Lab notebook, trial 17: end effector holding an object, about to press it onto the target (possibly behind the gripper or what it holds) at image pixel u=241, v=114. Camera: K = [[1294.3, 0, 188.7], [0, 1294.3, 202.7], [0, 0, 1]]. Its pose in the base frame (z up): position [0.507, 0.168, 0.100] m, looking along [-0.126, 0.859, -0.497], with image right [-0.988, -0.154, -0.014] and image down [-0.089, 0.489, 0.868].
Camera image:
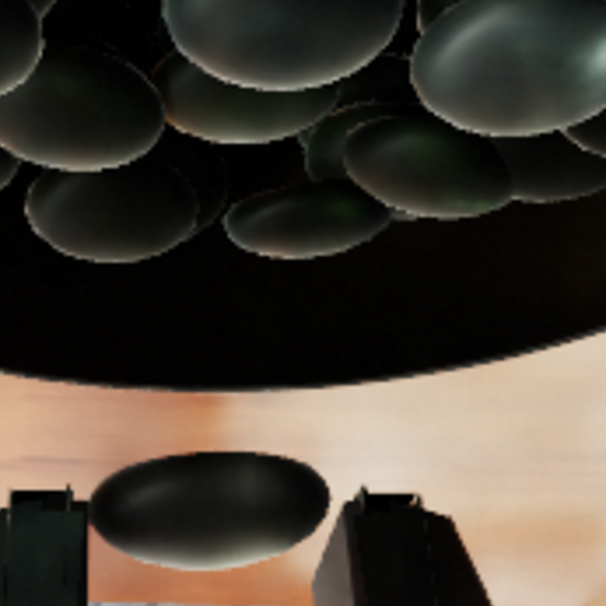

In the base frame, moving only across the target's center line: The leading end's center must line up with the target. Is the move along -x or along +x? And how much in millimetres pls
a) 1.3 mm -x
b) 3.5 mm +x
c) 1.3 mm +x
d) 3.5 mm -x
d

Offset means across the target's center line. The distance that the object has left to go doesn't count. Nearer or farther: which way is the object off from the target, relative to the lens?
Nearer

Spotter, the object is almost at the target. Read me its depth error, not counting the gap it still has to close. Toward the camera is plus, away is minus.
+2.1 mm

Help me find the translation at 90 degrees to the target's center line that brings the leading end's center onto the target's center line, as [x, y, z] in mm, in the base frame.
[-3.5, 1.5, 0.0]

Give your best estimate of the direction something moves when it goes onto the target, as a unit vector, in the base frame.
[0.00, 0.00, -1.00]

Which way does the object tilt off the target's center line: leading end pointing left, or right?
left

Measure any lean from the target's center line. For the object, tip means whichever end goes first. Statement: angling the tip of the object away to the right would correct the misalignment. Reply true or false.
true

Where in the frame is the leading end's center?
[208, 485]

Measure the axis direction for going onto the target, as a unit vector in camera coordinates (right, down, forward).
[0.01, -0.87, 0.50]

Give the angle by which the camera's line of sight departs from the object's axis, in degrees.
72.6

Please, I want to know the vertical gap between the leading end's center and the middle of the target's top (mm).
40.4

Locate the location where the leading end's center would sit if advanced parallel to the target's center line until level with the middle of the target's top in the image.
[210, 102]
